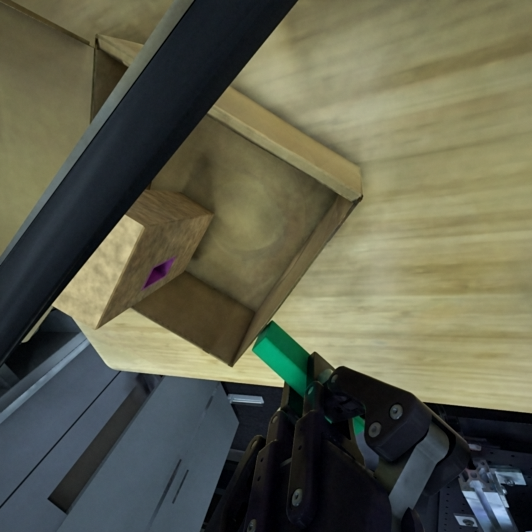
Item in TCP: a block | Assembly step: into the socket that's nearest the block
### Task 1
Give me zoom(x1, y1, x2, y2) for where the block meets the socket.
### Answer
zoom(50, 130, 340, 420)
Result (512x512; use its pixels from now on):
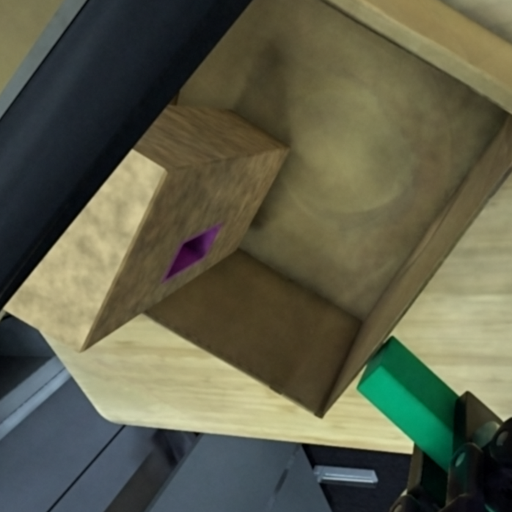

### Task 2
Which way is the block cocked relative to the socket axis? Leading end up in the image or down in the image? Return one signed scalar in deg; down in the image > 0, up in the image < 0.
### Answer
-11

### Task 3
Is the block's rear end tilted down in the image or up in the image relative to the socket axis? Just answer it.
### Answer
down

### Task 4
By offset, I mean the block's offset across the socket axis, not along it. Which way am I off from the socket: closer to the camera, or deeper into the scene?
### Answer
Deeper into the scene.

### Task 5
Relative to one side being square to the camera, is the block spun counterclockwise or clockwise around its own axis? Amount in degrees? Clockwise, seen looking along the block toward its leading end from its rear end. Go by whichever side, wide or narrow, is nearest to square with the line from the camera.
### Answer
counterclockwise, 28 deg

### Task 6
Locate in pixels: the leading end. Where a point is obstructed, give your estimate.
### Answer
(374, 359)

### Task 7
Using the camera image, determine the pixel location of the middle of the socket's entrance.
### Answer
(194, 250)

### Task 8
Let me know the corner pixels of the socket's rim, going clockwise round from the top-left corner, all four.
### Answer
(183, 243), (219, 225), (203, 256), (165, 279)

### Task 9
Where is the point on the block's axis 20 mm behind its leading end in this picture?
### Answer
(411, 393)

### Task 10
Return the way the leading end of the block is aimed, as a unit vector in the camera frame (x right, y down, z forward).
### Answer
[-0.74, -0.68, -0.01]

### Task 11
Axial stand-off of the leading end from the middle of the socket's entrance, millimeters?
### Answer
83 mm

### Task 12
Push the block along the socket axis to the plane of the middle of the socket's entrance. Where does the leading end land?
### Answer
(197, 252)

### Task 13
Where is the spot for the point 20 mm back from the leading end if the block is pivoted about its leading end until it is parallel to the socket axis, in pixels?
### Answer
(416, 385)

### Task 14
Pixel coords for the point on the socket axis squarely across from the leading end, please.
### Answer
(376, 360)
